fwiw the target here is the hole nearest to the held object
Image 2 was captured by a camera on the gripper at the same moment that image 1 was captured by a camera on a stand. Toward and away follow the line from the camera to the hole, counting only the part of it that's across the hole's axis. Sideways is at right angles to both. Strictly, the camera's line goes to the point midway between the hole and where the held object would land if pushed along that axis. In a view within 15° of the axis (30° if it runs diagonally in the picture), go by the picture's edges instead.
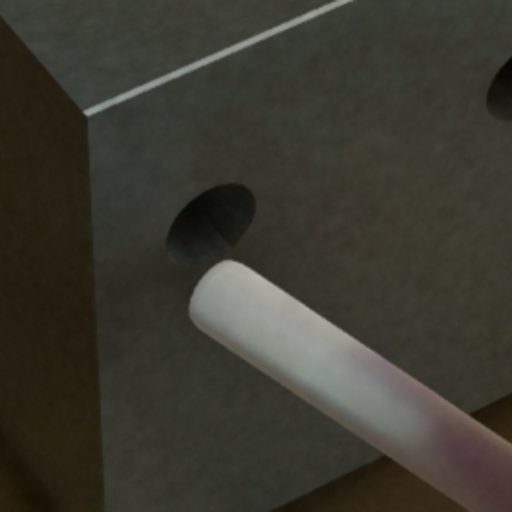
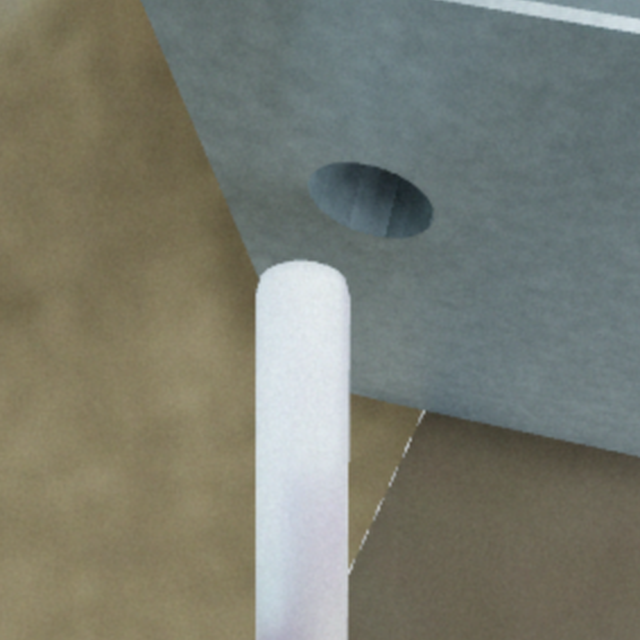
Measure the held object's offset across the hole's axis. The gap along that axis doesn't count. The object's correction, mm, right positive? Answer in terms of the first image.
6.5 mm

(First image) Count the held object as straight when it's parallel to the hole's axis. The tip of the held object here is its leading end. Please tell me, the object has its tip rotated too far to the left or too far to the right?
Too far to the left.
